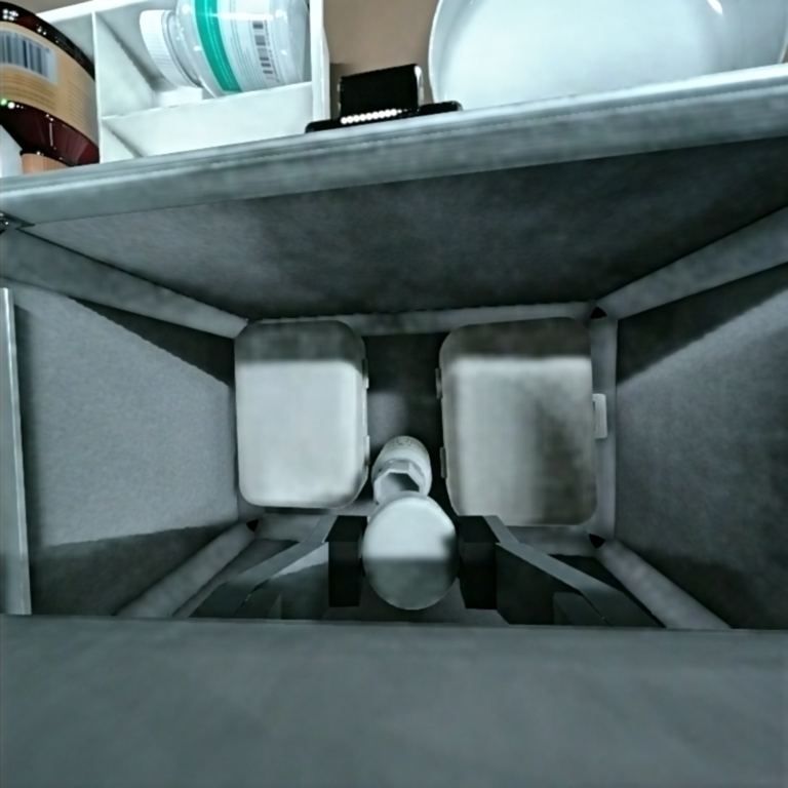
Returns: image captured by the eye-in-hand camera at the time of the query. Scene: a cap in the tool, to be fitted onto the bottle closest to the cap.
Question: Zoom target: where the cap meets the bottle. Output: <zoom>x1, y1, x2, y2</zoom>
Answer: <zoom>300, 450, 480, 630</zoom>
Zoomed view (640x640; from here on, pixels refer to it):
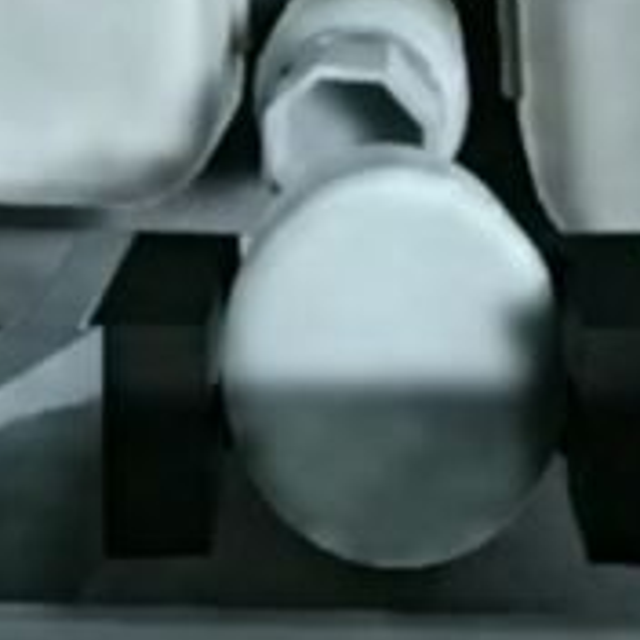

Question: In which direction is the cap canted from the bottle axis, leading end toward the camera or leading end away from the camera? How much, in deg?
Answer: away, 16°

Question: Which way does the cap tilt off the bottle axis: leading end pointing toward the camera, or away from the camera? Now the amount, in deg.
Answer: away, 16°

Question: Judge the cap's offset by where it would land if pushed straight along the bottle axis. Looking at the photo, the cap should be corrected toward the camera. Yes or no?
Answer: Yes

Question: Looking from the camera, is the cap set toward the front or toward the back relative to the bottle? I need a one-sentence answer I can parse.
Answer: It is set toward the back.

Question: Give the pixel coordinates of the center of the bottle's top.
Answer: (348, 153)

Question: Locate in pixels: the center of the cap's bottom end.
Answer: (386, 302)

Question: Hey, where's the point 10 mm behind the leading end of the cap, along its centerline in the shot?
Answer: (392, 341)

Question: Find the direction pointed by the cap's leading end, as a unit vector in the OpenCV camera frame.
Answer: [0.01, 0.24, 0.97]

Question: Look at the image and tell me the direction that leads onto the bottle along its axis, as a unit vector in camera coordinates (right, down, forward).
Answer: [0.11, -0.03, 0.99]

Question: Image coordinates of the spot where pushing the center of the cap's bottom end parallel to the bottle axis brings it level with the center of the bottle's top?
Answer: (395, 177)
